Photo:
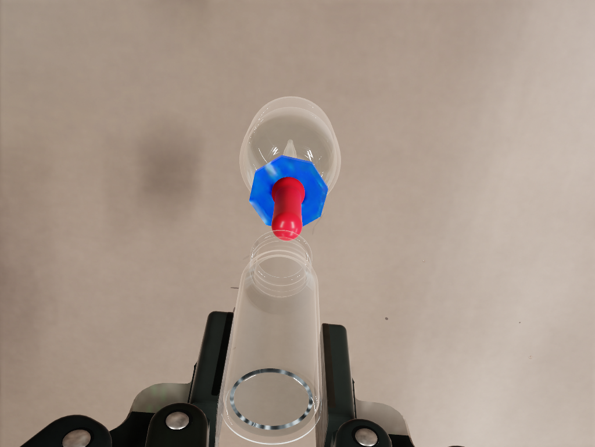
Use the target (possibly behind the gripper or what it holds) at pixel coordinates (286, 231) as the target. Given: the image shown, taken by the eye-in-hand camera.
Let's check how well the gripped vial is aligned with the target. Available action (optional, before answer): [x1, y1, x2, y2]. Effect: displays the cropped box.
[200, 200, 330, 330]
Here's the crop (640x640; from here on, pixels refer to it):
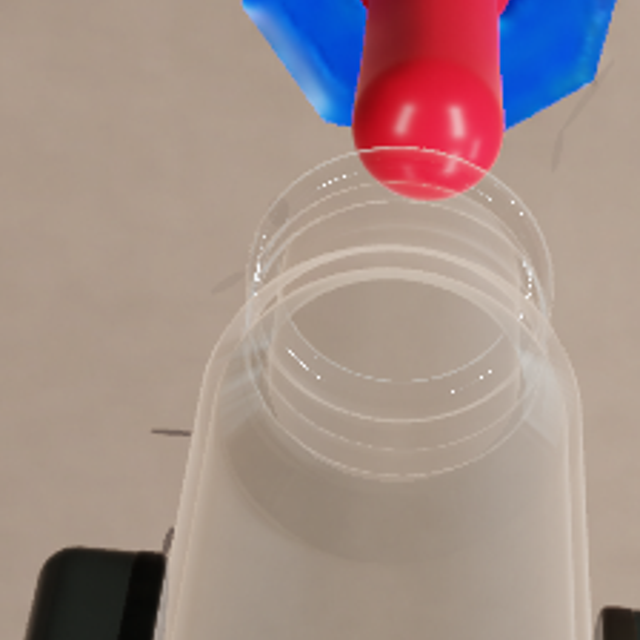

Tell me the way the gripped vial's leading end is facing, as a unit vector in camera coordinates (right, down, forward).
[0.01, -0.47, 0.88]

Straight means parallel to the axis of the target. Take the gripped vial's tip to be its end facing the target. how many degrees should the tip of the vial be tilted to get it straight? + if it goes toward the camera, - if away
-3°

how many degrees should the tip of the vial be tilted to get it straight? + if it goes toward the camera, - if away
-3°

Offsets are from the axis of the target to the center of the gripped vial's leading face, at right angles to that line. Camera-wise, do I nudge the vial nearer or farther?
nearer

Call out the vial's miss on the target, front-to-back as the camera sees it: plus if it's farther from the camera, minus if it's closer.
+3 mm

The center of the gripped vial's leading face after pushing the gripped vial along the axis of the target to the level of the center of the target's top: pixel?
(405, 183)

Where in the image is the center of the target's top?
(426, 153)

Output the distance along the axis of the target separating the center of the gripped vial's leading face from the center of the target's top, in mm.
16

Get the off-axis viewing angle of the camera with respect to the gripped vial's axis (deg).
32

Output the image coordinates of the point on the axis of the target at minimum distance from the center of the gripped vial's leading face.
(422, 243)

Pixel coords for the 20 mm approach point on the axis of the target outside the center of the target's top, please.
(421, 268)

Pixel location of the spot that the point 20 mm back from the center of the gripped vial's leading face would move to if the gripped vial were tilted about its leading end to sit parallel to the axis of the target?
(392, 412)

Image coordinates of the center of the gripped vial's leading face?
(400, 275)

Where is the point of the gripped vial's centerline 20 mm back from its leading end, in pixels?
(390, 426)
